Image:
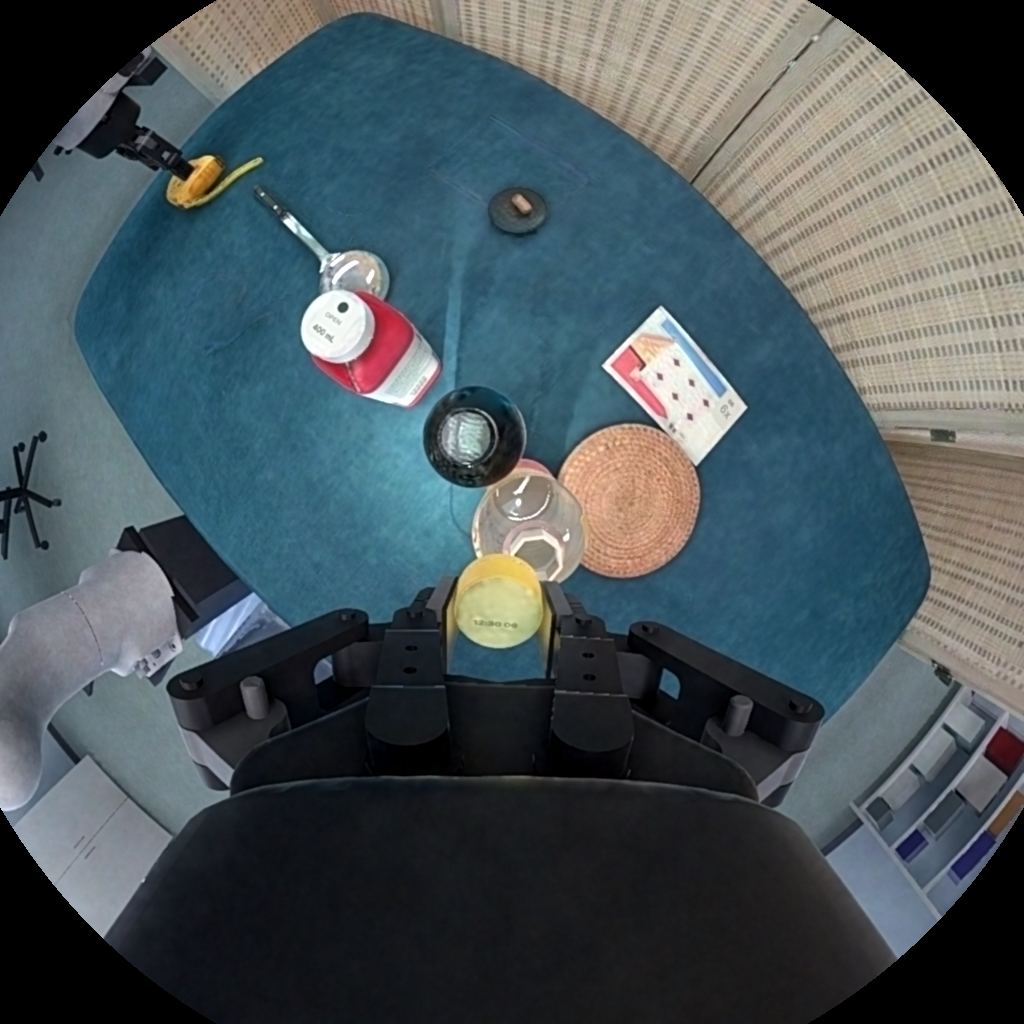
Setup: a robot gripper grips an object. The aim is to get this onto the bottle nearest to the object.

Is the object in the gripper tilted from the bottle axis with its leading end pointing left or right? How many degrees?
1° right

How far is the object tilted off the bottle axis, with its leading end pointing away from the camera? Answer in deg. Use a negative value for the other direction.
-10

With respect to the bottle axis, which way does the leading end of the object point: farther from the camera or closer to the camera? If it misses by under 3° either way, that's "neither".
Closer

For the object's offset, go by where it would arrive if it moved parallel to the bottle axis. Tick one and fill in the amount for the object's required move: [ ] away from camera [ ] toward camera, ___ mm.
Away from camera, 2 mm

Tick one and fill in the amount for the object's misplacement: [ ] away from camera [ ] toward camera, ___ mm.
Toward camera, 2 mm

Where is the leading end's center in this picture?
[499, 589]

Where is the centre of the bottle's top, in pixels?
[536, 561]

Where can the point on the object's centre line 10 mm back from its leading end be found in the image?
[499, 604]

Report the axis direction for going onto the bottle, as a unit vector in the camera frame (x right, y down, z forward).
[-0.01, -0.19, 0.98]

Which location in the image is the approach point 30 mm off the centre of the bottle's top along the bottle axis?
[541, 584]

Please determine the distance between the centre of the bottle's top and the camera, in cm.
18.8 cm

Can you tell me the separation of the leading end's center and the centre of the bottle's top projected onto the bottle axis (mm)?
36

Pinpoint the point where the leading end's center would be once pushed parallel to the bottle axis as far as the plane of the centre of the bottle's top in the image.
[500, 559]

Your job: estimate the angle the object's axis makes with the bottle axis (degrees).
10
